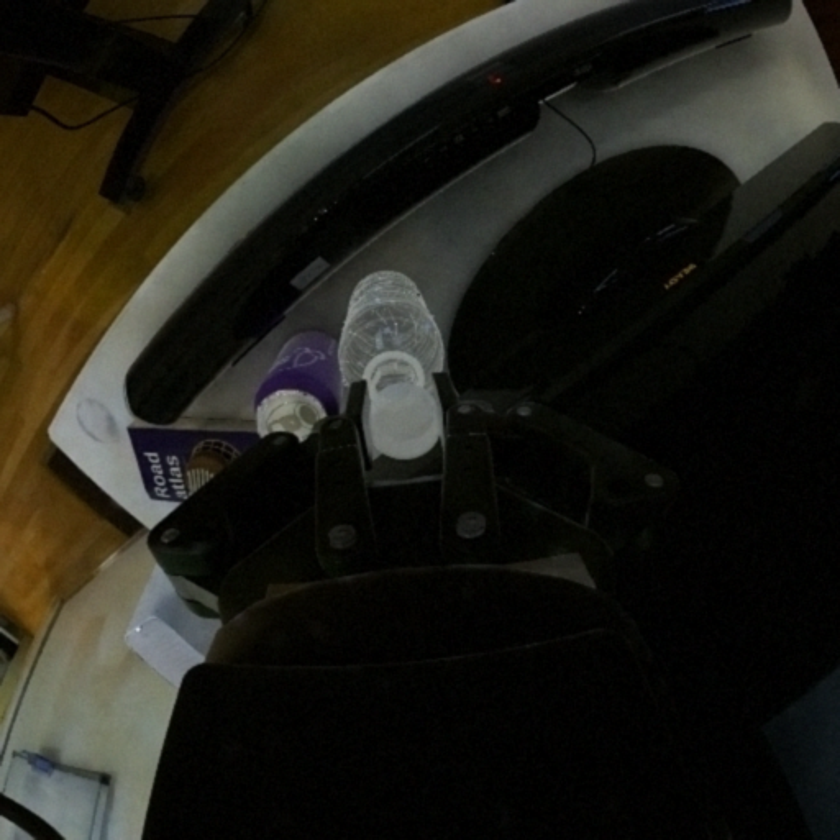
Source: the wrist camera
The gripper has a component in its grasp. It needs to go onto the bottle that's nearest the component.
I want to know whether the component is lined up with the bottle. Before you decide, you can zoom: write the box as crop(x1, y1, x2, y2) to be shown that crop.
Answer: crop(320, 320, 490, 490)
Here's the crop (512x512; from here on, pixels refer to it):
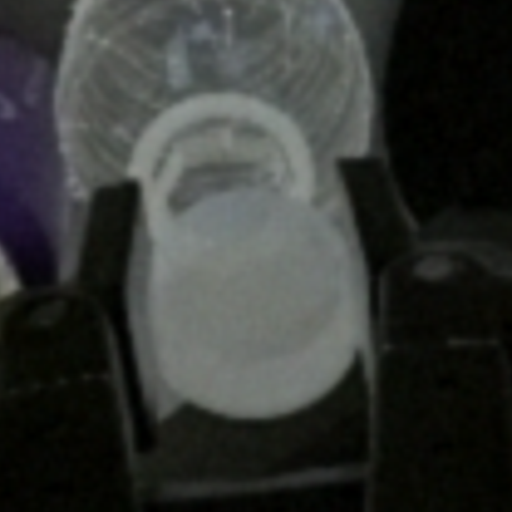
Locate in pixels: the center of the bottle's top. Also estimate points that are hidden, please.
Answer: (226, 214)
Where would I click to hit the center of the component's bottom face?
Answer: (251, 283)
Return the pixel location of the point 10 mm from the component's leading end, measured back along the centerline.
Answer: (253, 317)
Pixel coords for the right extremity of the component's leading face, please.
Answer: (355, 272)
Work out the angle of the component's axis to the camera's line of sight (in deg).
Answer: 27°
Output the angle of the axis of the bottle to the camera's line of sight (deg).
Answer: 26°
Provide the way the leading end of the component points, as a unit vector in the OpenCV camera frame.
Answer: [-0.06, -0.46, 0.89]
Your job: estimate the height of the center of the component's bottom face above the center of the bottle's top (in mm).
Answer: 30.4 mm
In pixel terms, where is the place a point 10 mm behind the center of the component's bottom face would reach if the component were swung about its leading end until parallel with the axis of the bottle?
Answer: (256, 319)
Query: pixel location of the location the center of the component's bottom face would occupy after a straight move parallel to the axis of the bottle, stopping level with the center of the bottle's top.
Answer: (239, 193)
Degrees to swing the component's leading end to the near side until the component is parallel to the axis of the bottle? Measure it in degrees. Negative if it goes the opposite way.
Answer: 2
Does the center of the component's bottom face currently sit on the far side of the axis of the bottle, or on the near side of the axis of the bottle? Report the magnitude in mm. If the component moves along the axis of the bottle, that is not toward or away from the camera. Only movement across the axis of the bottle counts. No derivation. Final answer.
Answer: Near side, 3.4 mm
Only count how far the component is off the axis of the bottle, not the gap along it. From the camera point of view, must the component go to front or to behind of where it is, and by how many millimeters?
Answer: To behind, 3.4 mm
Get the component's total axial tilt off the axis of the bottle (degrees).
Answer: 3°
